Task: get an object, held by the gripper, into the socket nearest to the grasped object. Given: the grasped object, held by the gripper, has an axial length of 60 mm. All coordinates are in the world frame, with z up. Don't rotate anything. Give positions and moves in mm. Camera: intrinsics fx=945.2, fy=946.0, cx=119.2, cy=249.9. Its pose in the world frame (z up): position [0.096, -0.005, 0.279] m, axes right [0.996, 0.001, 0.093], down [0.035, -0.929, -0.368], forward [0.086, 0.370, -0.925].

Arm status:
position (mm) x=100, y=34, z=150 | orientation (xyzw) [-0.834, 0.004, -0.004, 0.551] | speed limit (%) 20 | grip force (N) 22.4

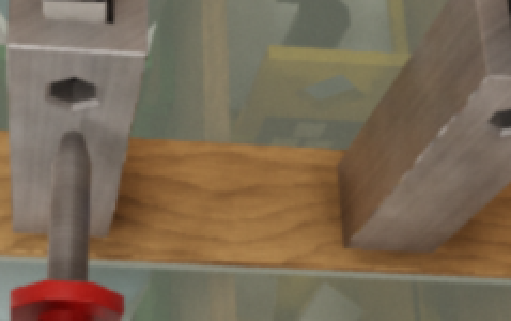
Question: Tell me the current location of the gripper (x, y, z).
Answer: x=100, y=34, z=150
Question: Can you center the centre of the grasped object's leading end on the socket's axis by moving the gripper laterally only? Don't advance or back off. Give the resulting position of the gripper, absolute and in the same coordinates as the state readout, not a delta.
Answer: x=100, y=34, z=155
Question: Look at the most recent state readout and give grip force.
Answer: 22.4 N
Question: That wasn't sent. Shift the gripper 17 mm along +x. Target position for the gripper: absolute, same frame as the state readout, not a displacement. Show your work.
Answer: Now at x=100, y=34, z=150
Move by x=17, y=0, z=0
x: 100 + 17 = 117
y: 34 + 0 = 34
z: 150 + 0 = 150
=> x=117, y=34, z=150
